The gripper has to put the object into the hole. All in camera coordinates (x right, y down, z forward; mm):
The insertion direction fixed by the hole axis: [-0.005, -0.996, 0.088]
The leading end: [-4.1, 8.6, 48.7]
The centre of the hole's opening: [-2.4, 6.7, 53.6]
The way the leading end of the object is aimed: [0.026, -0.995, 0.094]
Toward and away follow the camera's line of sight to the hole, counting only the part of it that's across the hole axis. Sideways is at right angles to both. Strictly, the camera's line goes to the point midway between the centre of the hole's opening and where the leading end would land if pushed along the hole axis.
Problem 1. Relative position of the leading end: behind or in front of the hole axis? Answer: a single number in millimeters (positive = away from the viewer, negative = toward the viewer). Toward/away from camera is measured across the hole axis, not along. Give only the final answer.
-4.6

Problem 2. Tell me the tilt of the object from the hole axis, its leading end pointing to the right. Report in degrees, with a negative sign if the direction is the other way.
2

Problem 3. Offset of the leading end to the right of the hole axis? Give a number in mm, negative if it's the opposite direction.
-2.1
